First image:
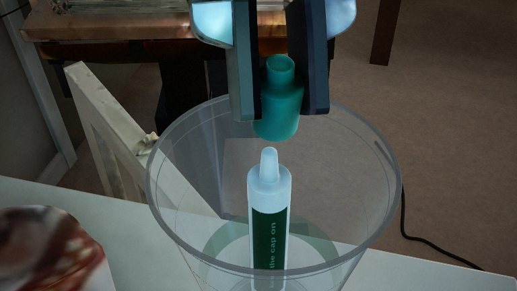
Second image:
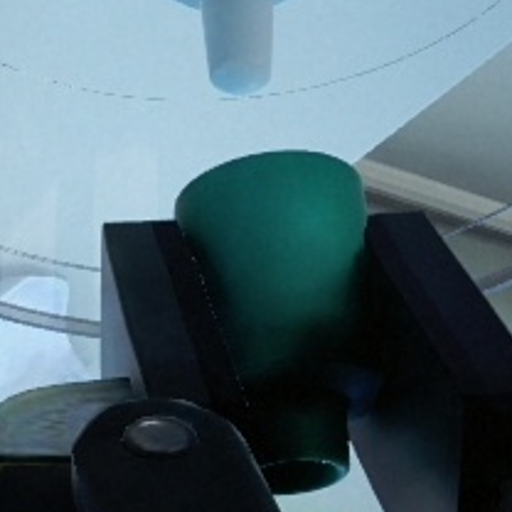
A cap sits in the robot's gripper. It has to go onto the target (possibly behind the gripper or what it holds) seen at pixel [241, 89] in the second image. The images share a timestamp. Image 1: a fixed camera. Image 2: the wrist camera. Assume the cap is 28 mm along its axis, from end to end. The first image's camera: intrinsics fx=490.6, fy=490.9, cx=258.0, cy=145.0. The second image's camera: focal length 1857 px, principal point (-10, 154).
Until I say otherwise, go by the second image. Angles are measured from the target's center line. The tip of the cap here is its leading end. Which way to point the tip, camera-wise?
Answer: Away from the camera.

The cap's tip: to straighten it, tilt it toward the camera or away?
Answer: Away, by 4°.

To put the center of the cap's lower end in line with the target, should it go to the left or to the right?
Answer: Left

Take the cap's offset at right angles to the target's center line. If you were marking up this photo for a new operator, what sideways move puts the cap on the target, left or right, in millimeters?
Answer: Left, 1.6 mm
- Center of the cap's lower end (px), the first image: (274, 124)
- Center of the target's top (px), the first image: (269, 149)
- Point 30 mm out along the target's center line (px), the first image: (270, 84)
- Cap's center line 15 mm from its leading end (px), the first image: (276, 93)
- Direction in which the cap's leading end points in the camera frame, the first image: [-0.04, 0.69, 0.73]
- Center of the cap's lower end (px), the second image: (265, 191)
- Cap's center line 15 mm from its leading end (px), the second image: (279, 341)
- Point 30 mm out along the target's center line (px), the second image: (259, 371)
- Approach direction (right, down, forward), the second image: [0.02, -0.84, 0.54]
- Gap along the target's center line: 11.7 mm
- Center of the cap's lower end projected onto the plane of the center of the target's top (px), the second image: (258, 87)
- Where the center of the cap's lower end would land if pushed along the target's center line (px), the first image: (273, 148)

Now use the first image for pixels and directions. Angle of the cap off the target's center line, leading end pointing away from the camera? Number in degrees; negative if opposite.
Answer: 4
